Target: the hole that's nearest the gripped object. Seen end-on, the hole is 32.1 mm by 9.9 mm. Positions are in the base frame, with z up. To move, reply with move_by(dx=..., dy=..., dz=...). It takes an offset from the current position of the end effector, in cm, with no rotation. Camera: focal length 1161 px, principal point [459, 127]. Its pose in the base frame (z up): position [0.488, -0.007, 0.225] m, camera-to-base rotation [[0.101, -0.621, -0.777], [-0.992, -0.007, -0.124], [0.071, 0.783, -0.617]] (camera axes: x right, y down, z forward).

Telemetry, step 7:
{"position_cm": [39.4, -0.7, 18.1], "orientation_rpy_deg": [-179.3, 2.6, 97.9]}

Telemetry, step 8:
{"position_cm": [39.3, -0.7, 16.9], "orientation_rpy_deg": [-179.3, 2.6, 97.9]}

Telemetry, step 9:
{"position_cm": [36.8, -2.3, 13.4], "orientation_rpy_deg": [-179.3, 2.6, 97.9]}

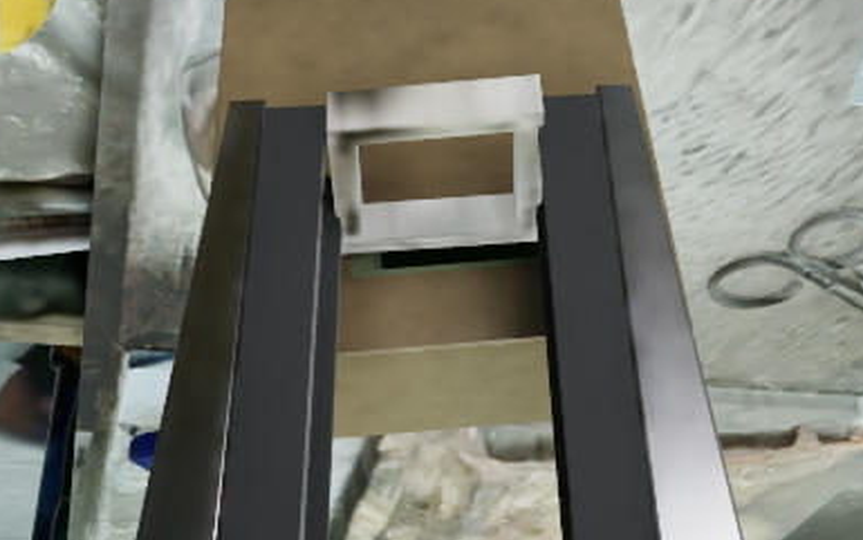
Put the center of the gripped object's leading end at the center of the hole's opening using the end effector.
move_by(dx=-0.1, dy=-0.7, dz=0.0)
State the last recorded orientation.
[-179.3, 2.6, 97.9]
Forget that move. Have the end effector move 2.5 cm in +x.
move_by(dx=2.5, dy=0.0, dz=0.0)
